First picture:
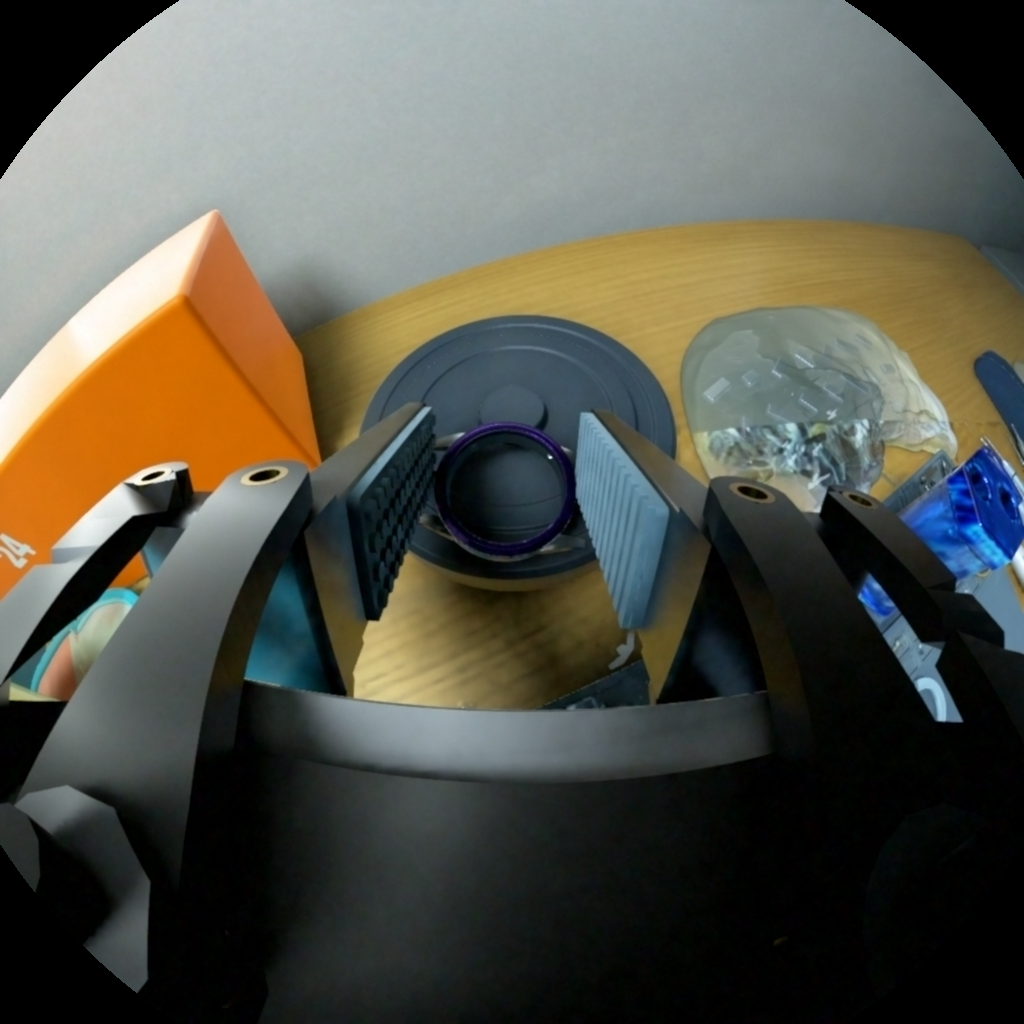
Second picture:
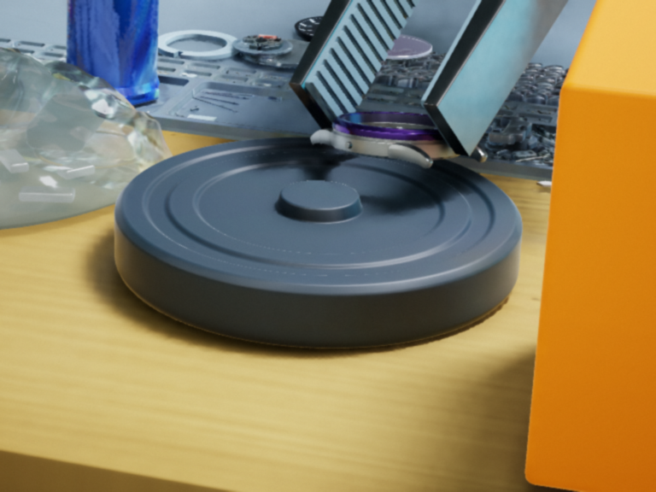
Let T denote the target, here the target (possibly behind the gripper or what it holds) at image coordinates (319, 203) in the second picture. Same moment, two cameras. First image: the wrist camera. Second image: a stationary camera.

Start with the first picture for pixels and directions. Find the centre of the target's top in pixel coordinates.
[512, 414]
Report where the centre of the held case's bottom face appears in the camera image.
[505, 495]
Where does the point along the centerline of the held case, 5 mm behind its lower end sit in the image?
[505, 489]
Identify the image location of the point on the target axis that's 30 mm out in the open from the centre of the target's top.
[503, 350]
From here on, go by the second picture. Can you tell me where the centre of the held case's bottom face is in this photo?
[397, 153]
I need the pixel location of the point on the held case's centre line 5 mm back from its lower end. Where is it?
[398, 136]
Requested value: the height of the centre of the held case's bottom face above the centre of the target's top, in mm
6.3
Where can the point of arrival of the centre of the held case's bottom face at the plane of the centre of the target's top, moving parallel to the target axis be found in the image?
[396, 173]
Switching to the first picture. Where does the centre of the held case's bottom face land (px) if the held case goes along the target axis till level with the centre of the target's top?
[507, 504]
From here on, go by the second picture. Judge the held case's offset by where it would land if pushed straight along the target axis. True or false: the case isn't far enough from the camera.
False
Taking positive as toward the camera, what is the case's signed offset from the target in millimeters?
-26.7 mm
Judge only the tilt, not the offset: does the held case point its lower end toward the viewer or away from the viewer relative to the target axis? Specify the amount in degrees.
11° toward
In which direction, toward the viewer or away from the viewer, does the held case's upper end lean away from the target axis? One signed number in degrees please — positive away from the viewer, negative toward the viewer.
11
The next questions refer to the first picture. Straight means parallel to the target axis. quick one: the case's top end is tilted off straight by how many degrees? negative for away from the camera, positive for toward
+10°
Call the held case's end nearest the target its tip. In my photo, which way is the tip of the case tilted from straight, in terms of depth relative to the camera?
Away from the camera
